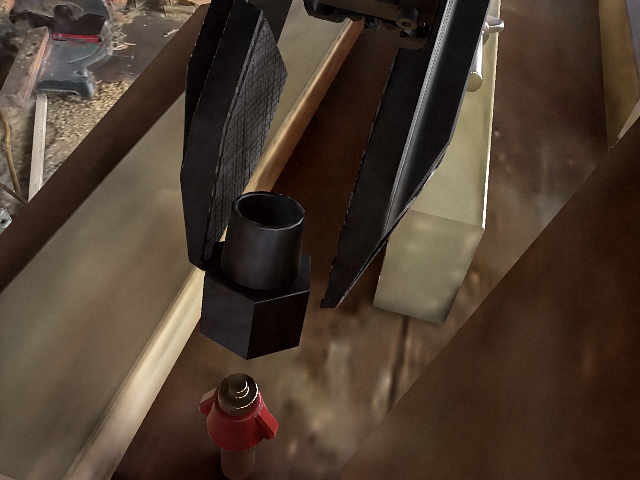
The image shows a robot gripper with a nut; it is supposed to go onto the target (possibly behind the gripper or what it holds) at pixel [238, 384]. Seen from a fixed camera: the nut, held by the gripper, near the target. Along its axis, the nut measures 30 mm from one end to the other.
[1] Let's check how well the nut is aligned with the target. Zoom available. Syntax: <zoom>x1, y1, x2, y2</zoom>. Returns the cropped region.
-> <zoom>80, 200, 360, 480</zoom>
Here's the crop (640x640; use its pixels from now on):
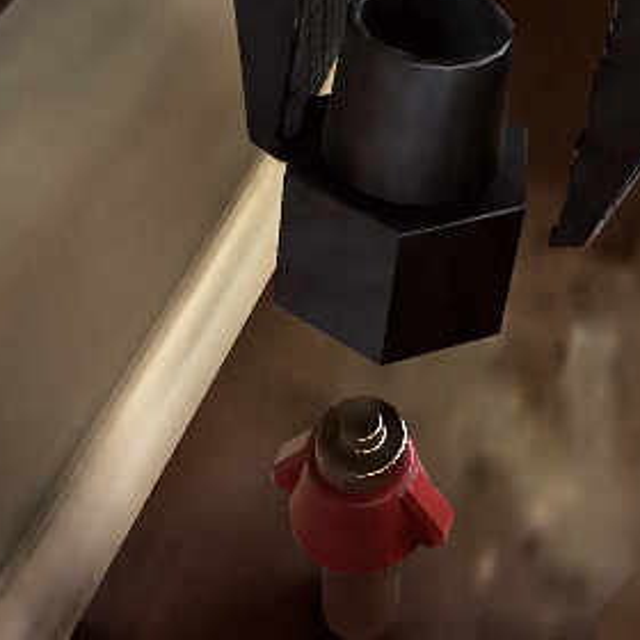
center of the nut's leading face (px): (393, 278)
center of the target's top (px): (361, 420)
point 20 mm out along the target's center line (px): (362, 324)
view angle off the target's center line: 30.0°
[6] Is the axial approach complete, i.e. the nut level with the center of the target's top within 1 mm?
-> no
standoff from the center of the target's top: 31.8 mm
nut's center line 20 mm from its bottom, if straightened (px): (397, 144)
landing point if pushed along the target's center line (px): (387, 440)
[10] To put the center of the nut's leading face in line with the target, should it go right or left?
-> left
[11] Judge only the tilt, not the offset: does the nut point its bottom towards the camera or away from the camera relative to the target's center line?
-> towards
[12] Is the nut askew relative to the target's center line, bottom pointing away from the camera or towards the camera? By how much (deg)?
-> 12.7° towards
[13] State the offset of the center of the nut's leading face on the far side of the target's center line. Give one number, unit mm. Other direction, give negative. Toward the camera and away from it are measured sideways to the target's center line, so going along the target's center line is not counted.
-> -2.6
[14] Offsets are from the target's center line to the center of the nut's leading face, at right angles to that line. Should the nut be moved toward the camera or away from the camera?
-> away from the camera
